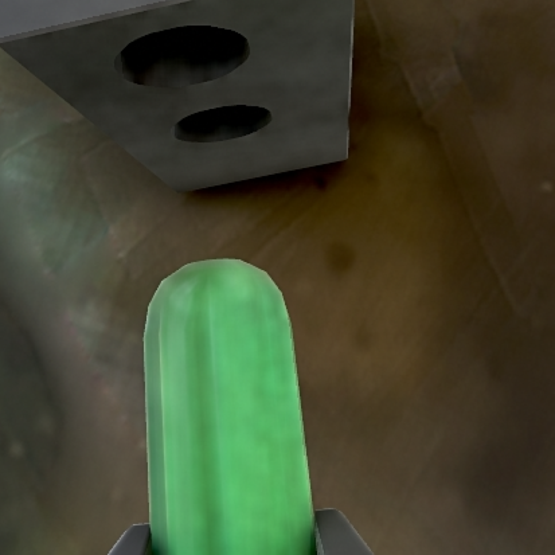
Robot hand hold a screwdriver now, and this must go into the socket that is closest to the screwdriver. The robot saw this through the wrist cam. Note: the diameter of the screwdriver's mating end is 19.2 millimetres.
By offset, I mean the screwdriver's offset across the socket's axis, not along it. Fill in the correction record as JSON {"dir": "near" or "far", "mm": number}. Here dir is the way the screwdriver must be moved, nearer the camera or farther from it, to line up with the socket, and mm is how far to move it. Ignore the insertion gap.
{"dir": "near", "mm": 1}
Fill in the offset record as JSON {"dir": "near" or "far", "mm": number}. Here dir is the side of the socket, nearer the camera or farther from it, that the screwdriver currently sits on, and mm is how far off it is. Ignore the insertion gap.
{"dir": "far", "mm": 1}
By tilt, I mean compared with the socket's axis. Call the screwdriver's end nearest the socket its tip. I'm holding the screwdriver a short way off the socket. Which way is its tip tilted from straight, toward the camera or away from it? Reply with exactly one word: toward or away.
away
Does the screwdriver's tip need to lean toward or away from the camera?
It needs to lean toward the camera.
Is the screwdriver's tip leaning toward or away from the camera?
It's leaning away from the camera.
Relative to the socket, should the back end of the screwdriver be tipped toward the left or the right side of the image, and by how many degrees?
Toward the right side, 4 degrees
